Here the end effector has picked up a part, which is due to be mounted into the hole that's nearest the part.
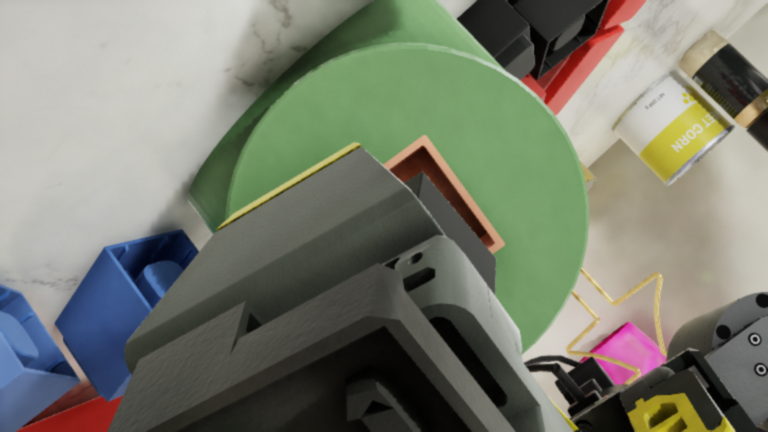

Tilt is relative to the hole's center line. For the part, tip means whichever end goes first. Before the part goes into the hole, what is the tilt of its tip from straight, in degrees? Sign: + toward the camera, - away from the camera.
+17°
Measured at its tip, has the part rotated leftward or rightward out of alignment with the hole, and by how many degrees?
Rightward, 15°
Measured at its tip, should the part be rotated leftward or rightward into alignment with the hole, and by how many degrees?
Leftward, 15°
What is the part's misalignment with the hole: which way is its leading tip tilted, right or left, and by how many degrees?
Right, 15 degrees
